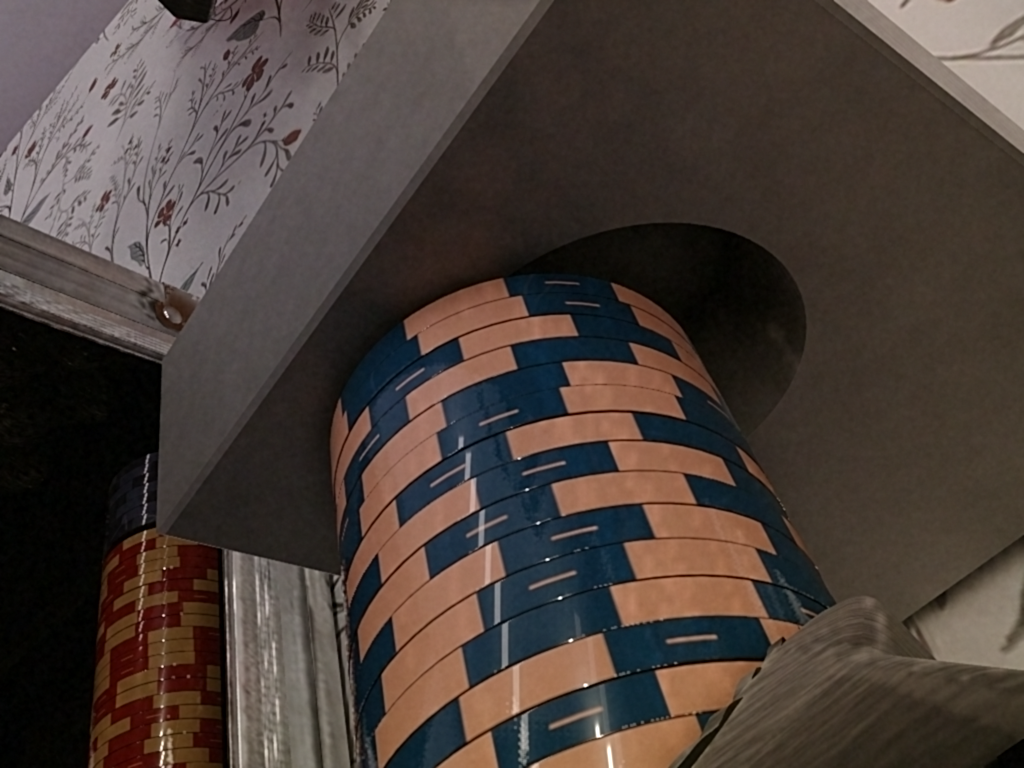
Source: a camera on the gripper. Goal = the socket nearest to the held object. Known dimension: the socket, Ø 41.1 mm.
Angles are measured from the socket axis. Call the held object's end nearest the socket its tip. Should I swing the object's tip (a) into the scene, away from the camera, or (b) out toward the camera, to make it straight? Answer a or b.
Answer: b
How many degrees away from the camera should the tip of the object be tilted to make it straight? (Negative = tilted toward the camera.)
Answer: -7°
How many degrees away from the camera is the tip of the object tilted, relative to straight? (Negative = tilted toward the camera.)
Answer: 7°
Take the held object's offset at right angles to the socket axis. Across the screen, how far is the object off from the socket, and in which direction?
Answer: 11.7 mm to the left
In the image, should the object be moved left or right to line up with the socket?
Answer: Right
